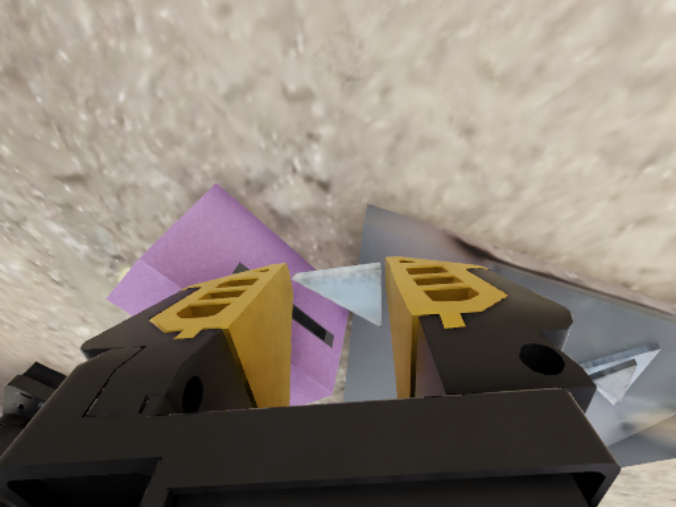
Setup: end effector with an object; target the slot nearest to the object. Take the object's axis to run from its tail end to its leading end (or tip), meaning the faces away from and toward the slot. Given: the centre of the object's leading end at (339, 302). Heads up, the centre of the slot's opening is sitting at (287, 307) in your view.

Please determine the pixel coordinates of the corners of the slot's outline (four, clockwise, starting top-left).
(248, 270), (326, 331), (324, 341), (243, 280)
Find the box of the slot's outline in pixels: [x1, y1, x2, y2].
[243, 270, 326, 341]
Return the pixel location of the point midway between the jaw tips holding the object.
(337, 277)
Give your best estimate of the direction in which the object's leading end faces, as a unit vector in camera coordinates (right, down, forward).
[-0.61, 0.63, 0.48]
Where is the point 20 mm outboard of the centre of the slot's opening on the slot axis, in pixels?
(318, 288)
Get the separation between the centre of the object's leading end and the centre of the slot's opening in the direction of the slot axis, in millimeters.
24.7 mm
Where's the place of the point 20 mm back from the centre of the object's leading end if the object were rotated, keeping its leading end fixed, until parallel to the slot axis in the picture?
(378, 280)
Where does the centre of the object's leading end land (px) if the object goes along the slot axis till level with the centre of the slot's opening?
(299, 324)
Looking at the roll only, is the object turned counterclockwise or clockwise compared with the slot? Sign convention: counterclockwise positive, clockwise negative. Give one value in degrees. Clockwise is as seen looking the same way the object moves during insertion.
+6.6
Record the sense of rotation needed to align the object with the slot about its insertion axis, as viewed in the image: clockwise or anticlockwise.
clockwise
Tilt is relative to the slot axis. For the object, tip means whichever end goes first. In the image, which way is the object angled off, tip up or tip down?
Tip down
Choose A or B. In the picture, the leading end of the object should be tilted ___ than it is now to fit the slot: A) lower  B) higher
B
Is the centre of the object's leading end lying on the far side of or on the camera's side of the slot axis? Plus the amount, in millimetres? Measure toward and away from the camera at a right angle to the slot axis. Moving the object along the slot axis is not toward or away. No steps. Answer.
far side, 0.8 mm
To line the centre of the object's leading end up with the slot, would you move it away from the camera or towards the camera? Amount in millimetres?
towards, 0.8 mm
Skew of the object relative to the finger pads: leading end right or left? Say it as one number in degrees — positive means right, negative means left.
-42.9
